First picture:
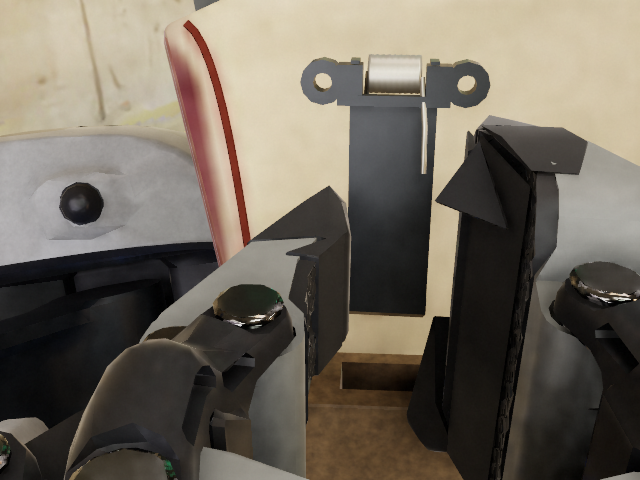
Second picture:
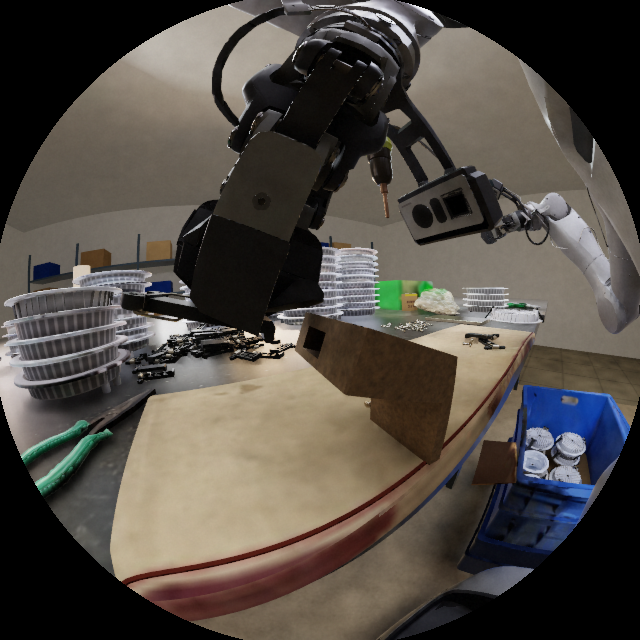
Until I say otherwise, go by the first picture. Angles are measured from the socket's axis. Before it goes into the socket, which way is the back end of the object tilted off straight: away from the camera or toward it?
The back end is tilted 5° away from the camera.
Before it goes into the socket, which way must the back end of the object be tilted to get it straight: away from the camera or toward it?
The back end must be tilted 5° toward the camera.
